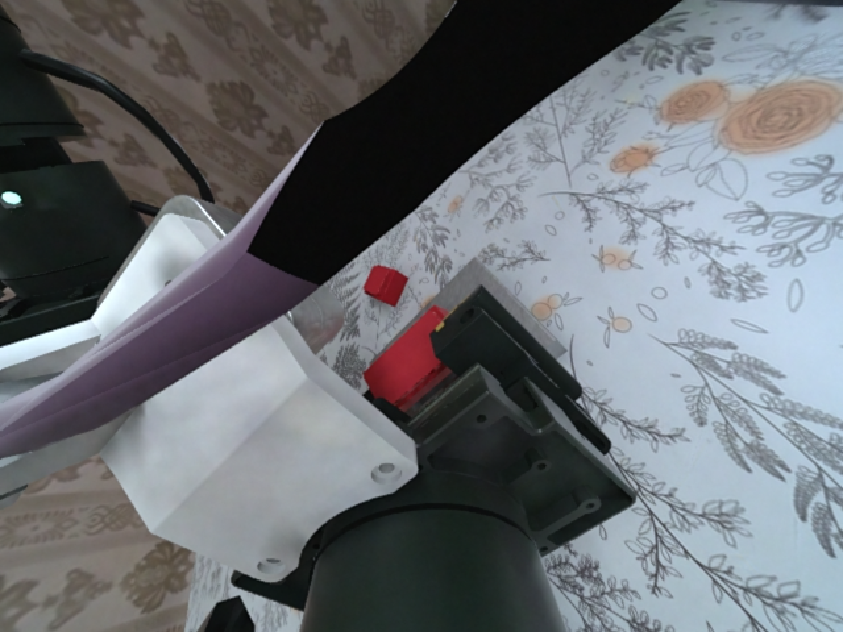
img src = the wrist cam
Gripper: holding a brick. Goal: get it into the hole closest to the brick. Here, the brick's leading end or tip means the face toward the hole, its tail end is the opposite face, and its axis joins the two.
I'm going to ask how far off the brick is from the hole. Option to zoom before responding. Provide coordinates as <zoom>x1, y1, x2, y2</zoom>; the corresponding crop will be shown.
<zoom>330, 250, 540, 460</zoom>
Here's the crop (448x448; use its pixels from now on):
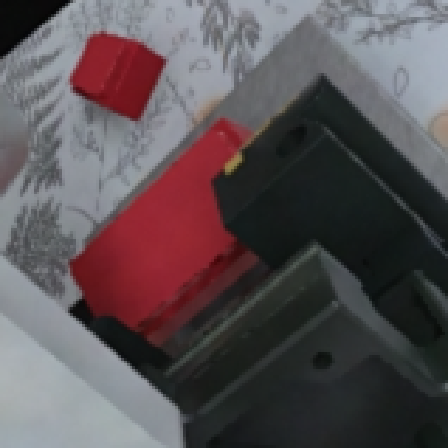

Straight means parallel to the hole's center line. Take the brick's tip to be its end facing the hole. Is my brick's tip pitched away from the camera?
Yes.

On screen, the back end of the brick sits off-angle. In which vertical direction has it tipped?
Down

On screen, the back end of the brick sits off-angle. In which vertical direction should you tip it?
Up
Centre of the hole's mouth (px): (228, 240)
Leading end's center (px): (202, 238)
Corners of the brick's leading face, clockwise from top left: (104, 261), (248, 127), (317, 210), (157, 347)
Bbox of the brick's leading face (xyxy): [104, 127, 317, 347]
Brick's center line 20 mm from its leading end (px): (170, 238)
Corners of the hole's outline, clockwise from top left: (143, 262), (277, 135), (334, 212), (178, 347)
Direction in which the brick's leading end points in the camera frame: [0.44, 0.14, 0.89]
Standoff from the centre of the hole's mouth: 12.8 mm
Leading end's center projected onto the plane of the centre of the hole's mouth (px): (227, 246)
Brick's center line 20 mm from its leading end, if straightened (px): (157, 222)
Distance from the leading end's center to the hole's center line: 1.9 mm
